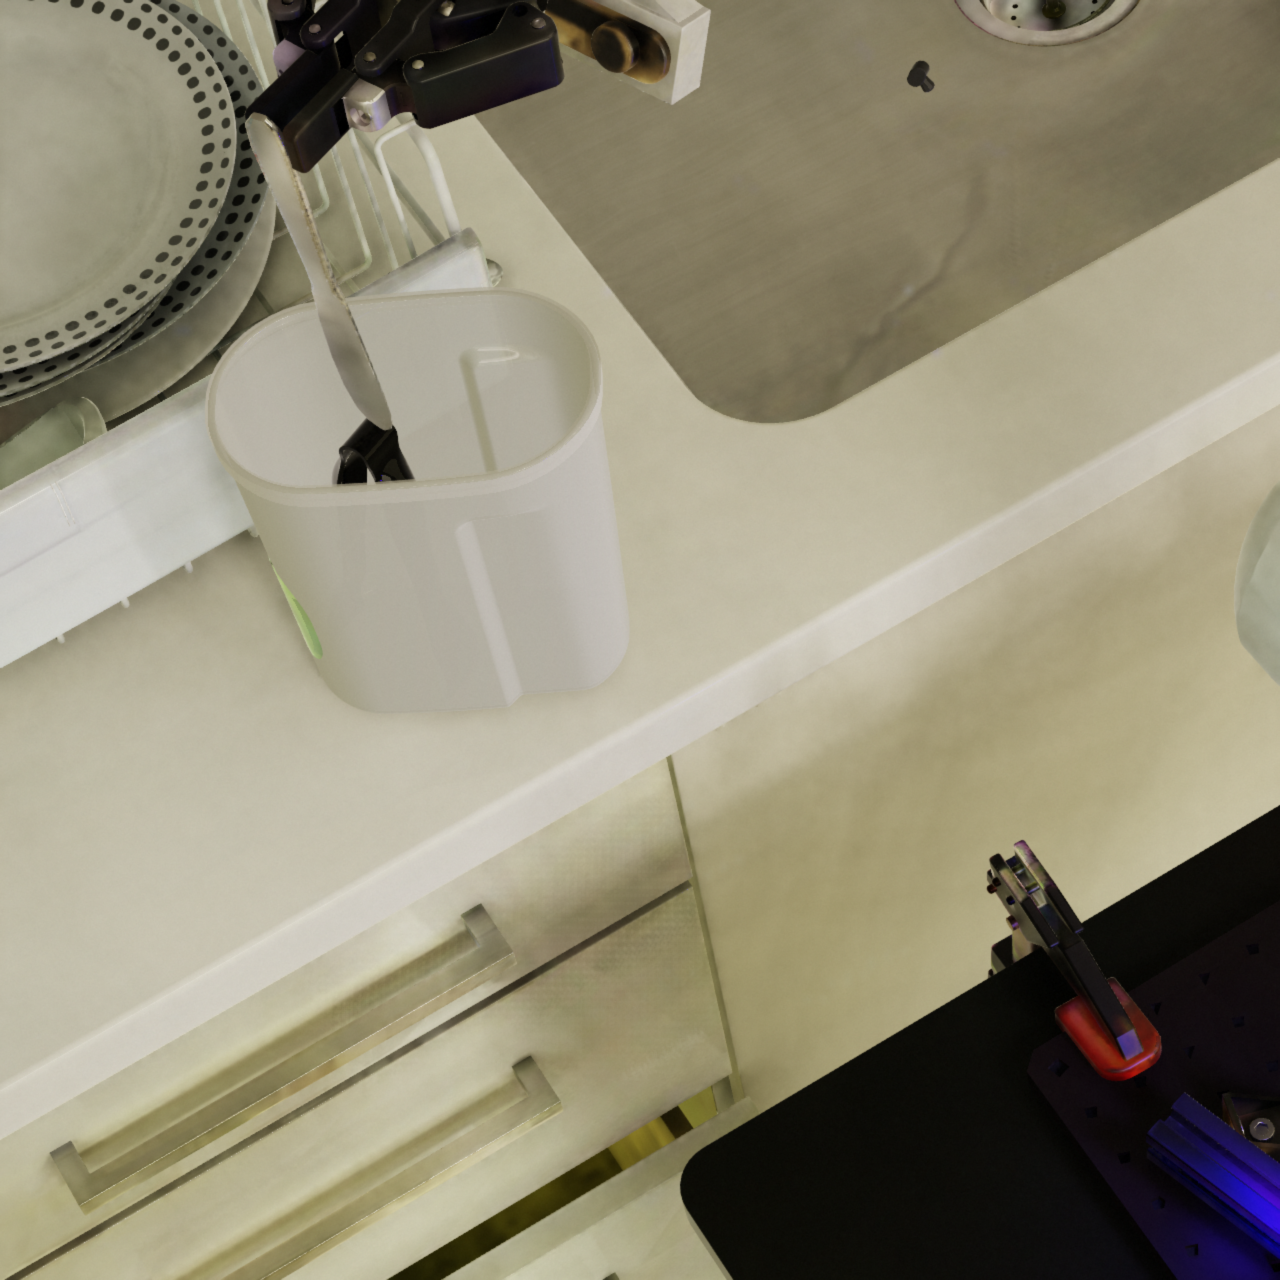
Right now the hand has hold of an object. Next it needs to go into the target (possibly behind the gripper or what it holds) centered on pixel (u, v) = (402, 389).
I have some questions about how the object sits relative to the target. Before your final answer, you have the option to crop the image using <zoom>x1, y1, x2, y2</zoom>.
<zoom>60, 20, 840, 800</zoom>
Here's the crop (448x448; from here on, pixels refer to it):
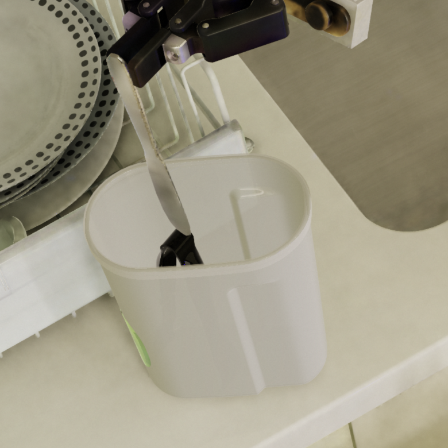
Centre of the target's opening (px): (196, 212)
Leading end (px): (186, 234)
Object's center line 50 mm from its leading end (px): (171, 197)
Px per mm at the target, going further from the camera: 1.1
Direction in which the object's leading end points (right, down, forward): [0.14, 0.47, 0.87]
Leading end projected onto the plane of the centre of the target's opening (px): (186, 236)
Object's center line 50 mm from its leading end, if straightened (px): (173, 193)
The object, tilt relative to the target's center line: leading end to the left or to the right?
Right
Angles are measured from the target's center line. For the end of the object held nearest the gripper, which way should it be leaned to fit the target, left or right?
right
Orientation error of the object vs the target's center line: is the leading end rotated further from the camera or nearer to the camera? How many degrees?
Further, 3.8°
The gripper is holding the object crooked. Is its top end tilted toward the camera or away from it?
toward
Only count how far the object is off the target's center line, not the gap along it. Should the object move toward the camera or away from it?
away
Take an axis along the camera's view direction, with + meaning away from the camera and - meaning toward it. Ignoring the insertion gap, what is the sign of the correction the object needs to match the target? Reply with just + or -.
+
